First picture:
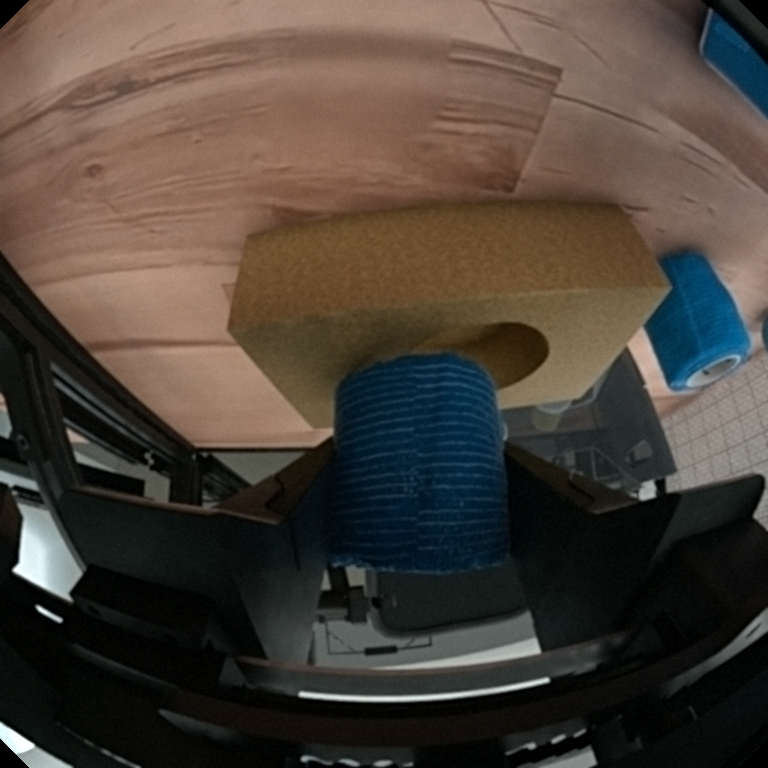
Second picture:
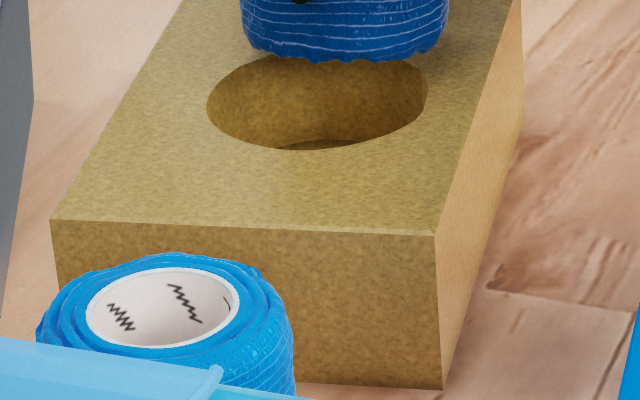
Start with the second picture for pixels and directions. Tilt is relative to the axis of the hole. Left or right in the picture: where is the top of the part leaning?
Right
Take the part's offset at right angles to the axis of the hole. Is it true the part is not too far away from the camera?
No
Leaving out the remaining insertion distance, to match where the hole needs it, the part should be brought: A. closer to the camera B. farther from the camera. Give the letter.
A
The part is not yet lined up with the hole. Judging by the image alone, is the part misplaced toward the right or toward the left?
Toward the right
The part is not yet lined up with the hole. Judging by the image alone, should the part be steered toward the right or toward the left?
Toward the left
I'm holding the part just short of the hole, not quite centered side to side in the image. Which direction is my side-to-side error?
Rightward.
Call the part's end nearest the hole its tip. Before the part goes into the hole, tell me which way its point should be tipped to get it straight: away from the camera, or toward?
Away
